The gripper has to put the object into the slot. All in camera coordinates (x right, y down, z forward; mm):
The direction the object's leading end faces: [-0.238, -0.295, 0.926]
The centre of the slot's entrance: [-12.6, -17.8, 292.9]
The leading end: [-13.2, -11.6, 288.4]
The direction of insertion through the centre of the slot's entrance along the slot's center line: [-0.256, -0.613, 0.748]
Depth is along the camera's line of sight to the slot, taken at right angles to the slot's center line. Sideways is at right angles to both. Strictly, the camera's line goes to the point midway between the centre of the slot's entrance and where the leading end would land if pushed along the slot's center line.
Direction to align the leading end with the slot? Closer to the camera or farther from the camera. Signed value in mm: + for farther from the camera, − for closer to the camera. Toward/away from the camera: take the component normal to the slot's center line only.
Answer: -1
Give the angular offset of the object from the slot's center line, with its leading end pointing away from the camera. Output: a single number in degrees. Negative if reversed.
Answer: 20
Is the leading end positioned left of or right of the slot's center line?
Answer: Left
